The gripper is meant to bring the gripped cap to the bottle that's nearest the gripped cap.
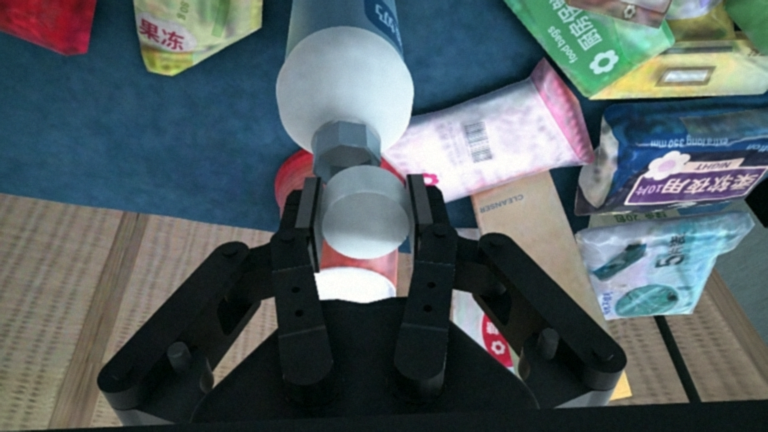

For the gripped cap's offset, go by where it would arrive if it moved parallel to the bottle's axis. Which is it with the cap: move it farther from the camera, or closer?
Move it closer to the camera, 4.1 mm.

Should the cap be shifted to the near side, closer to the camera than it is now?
Yes

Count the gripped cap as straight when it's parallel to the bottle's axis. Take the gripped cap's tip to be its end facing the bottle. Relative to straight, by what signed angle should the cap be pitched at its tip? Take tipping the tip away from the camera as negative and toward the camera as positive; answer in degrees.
+12°

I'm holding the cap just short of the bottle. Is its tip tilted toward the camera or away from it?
Away from the camera.

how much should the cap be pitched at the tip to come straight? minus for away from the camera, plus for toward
+12°

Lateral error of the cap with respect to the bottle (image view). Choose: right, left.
Right

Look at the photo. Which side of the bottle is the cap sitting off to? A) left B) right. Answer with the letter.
B

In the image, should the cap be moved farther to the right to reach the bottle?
No
